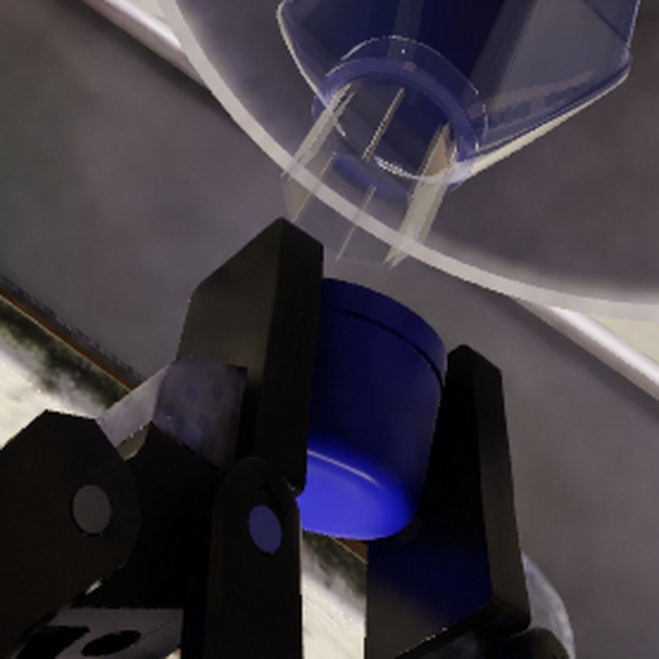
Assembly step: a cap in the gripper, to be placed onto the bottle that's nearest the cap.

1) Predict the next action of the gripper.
Swing the cap's rear end 10° left and 7° closer to the camera, pivoting on its leading end. Shift the cap 8 mm left and 3 mm closer to the camera. Then slide it straight on.
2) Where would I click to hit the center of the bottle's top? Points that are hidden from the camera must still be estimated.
(350, 210)
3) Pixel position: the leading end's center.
(343, 337)
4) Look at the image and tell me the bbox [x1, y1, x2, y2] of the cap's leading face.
[243, 275, 447, 391]
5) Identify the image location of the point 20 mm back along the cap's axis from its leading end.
(306, 475)
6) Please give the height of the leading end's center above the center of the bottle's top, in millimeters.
20 mm
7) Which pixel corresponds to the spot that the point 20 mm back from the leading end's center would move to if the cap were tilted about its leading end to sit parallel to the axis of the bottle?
(287, 456)
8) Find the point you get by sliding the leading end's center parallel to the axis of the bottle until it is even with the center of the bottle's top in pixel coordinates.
(386, 243)
